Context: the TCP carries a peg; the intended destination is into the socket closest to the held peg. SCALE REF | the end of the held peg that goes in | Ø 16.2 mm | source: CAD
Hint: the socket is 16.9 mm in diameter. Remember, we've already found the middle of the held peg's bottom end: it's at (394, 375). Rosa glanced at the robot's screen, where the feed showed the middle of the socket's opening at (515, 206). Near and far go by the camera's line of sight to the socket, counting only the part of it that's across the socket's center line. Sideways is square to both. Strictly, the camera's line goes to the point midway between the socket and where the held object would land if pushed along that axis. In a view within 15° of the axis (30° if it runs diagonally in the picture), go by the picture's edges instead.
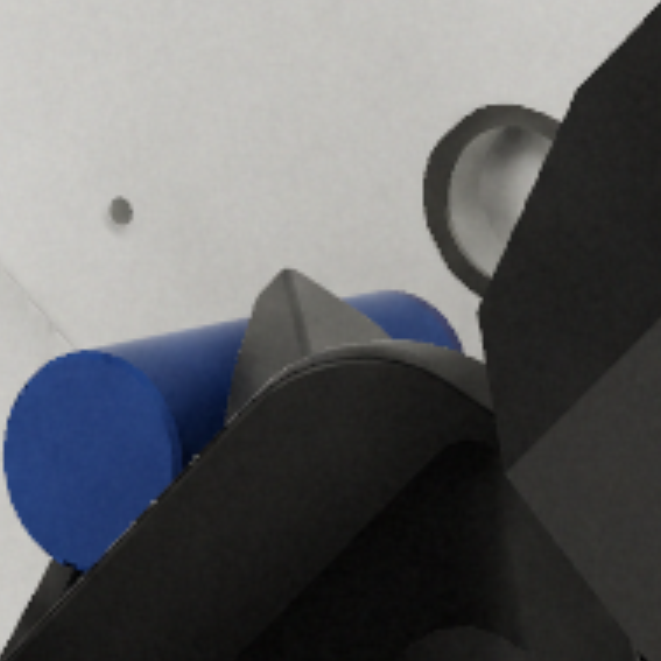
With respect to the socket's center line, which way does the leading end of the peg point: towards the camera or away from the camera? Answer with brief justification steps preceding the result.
If it were straight, the peg would be seen about 35° from end-on
It's seen about 29° from end-on
Its back end leans 35 - 29 = 6° towards the camera, so its leading end points away from the camera
Final answer: away
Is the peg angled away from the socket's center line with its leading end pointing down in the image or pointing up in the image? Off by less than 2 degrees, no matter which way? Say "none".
down
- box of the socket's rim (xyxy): [445, 126, 588, 288]
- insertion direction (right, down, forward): [0.48, -0.05, 0.87]
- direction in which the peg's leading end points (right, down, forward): [0.43, 0.08, 0.90]
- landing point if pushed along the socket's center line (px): (523, 311)
